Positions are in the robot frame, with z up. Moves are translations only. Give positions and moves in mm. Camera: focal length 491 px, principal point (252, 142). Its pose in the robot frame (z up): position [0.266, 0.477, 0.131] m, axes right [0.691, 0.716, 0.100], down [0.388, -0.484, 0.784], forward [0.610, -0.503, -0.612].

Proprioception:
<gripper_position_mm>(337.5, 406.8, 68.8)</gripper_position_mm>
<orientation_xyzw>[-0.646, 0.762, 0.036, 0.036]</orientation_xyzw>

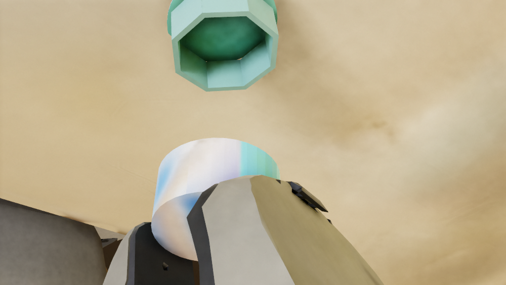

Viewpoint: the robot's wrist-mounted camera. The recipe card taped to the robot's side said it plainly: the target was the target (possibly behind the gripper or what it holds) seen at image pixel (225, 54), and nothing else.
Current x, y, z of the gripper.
(337.5, 406.8, 68.8)
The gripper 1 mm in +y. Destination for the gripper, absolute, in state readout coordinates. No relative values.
(337.5, 407.8, 68.8)
